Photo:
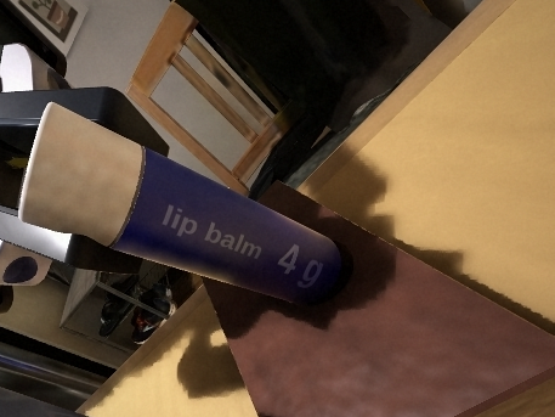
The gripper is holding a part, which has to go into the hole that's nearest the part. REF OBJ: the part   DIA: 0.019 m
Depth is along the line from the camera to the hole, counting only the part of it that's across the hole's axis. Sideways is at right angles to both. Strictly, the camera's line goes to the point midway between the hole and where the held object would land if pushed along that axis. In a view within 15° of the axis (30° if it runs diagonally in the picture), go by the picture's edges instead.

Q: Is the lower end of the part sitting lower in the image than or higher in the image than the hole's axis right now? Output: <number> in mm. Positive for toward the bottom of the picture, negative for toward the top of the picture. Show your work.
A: Leading end at (305,269), hole at (312,272)
Gap along the axis ≈ 2.9 mm
Pushed straight in, it lands at (311,273)
Its miss has a component of 2.2 px toward the bottom of the picture
Scale that way ≈ 3.94 px/mm
Offset = 2.2 / 3.94 = 0.6 mm
Answer: 0.6
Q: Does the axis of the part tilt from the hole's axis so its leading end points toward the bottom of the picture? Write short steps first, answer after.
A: Leading end at (305,269)
50 mm back along its center line: (132,201)
If it were straight, that would be at (155,144)
The difference has a component of 56.2 px toward the bottom of the picture
At about 5.49 px/mm, that's 56.2 / 5.49 = 10.2 mm
Its upper end leans asin(10.2 / 50) = 12° that way, so its leading end points toward the top of the picture
Answer: No
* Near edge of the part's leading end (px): (331,289)
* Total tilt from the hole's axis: 14°
